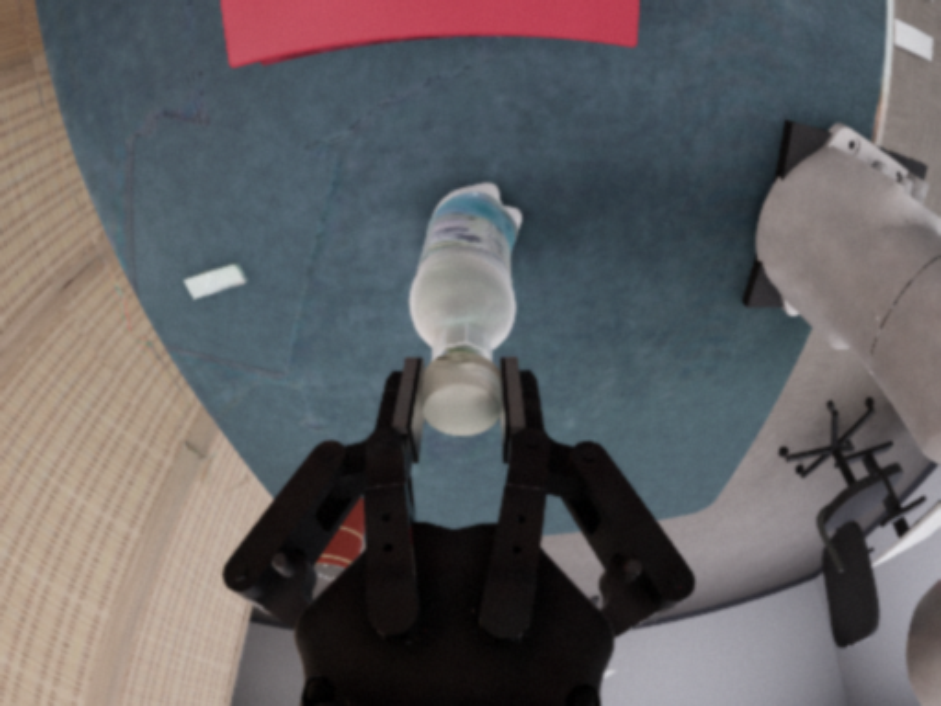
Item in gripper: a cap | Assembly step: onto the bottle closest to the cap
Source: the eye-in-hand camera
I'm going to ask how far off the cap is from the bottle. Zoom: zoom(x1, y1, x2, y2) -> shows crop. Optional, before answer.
zoom(350, 240, 540, 430)
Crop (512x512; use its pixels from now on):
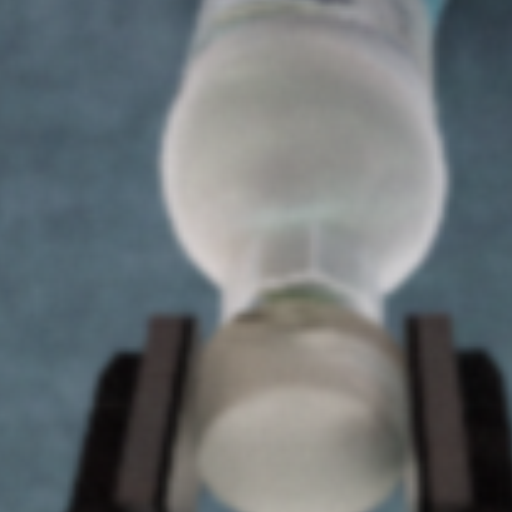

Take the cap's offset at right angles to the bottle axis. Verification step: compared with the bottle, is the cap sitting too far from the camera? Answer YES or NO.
NO

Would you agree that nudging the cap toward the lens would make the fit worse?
Yes

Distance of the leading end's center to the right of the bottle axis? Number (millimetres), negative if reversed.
0.1
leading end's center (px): (303, 378)
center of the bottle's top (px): (304, 334)
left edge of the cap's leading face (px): (199, 373)
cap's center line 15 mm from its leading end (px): (299, 454)
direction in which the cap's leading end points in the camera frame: [0.02, -0.66, 0.75]
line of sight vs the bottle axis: 43°
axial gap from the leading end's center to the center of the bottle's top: 11.8 mm
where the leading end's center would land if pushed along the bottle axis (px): (305, 325)
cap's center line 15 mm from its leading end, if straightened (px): (300, 453)
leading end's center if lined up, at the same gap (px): (301, 387)
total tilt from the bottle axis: 1°
